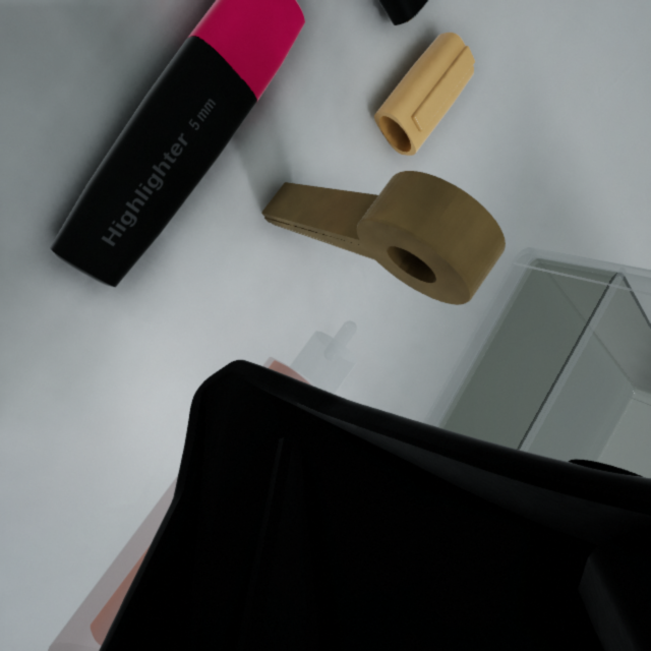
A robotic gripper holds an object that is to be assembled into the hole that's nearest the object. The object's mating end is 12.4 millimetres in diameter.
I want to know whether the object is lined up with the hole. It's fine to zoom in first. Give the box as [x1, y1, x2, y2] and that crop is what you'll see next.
[250, 160, 510, 420]
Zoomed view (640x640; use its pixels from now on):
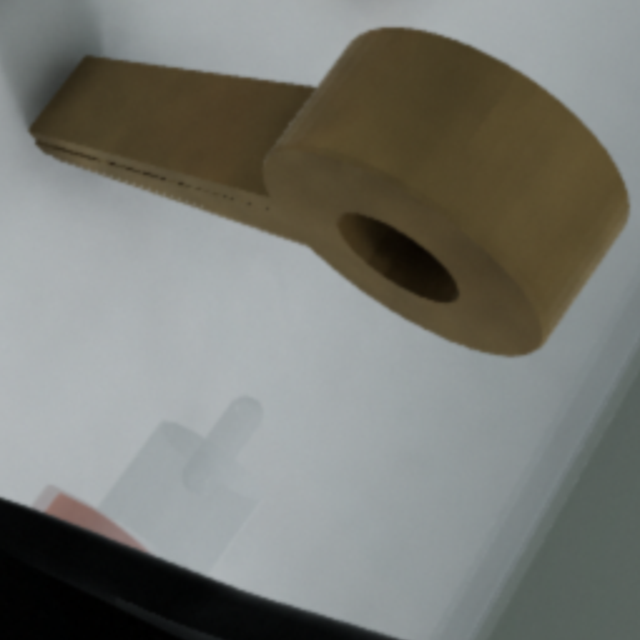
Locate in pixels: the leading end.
[255, 399]
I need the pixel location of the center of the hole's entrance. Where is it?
[396, 258]
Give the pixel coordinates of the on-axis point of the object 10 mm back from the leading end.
[197, 479]
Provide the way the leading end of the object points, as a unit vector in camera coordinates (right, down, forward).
[0.58, -0.77, 0.26]
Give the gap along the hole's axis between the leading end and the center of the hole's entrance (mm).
21.3
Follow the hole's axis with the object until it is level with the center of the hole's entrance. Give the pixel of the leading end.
[377, 230]
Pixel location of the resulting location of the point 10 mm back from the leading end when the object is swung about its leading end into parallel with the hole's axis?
[196, 481]
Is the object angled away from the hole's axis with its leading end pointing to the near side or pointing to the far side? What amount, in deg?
8.2° to the far side
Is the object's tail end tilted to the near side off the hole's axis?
Yes
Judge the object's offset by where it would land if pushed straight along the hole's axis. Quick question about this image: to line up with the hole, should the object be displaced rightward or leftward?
It should be displaced rightward.
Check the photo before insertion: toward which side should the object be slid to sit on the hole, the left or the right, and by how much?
The right, 3.3 mm
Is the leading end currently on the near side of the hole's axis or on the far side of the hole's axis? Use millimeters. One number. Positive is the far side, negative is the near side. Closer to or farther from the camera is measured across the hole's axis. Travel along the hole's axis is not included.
-3.6
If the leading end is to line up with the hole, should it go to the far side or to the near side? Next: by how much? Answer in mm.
3.6 mm to the far side
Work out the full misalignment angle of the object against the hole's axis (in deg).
8.2
